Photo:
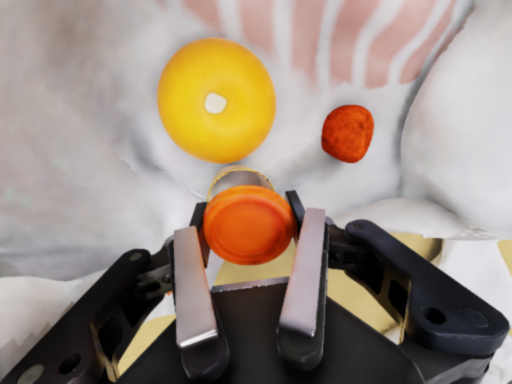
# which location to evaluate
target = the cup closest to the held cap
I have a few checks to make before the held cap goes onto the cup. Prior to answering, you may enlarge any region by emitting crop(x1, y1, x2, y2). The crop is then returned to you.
crop(150, 150, 330, 330)
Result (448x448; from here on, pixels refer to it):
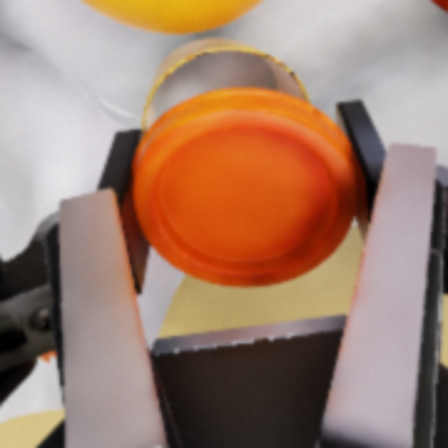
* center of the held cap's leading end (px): [246, 185]
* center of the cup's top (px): [230, 126]
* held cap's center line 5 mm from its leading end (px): [246, 197]
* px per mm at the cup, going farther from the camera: 3.4
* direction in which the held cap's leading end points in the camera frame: [-0.03, -0.44, 0.90]
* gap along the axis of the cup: 24.2 mm
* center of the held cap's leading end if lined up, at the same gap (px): [244, 167]
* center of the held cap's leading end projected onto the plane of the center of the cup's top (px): [231, 142]
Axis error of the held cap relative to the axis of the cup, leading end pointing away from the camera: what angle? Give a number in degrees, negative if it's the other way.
-2
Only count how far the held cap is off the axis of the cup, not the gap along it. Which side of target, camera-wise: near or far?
Far.
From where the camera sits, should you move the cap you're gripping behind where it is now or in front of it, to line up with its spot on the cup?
In front
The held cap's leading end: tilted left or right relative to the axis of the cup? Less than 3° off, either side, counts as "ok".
right
